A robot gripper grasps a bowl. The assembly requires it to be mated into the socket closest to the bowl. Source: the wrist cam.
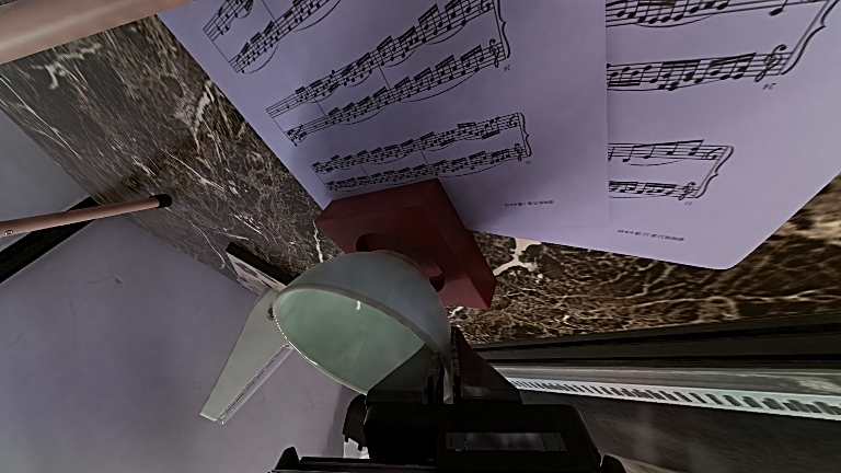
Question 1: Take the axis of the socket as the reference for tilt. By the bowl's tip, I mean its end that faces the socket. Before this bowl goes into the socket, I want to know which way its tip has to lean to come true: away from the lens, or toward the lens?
Toward the lens
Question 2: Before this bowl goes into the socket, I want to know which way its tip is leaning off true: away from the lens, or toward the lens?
Away from the lens
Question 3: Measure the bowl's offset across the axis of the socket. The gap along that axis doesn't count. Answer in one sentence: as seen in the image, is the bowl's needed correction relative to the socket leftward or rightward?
Its needed correction is leftward.
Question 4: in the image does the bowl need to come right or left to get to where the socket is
left
